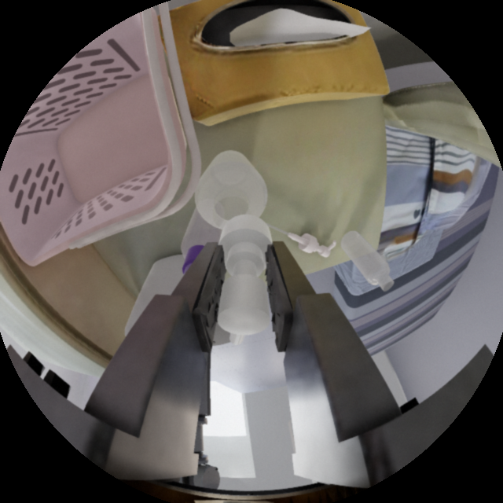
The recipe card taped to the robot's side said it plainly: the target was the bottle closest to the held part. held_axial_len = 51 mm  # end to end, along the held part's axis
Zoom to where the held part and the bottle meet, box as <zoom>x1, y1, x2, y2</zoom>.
<zoom>110, 140, 340, 370</zoom>
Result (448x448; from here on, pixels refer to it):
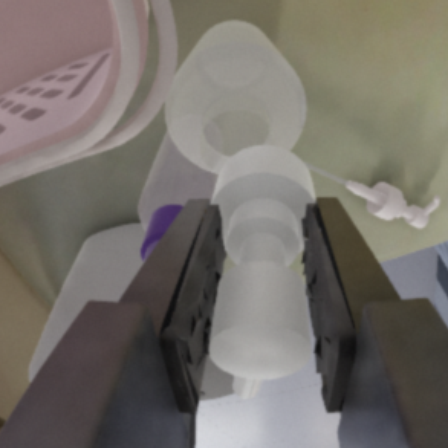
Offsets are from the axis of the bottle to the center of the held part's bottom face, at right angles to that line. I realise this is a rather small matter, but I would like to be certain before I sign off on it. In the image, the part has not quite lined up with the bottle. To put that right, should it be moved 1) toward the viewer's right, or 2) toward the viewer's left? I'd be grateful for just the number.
2
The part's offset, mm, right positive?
5.7 mm
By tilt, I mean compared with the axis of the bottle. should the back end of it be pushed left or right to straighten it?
right
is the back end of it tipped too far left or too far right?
left
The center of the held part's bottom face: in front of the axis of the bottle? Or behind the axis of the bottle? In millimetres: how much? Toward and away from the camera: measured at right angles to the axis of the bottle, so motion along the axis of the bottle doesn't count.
behind, 11.8 mm
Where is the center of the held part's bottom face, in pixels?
(264,188)
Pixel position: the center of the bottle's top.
(236,126)
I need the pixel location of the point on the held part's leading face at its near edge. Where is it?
(260,144)
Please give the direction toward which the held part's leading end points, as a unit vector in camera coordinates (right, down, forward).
[0.00, -0.59, 0.81]
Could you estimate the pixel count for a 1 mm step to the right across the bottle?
3.5
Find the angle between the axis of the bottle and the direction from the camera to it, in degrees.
21°
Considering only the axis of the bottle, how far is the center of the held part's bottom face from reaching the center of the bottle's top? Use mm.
16.2 mm
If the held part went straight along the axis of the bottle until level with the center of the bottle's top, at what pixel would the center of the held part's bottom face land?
(260,160)
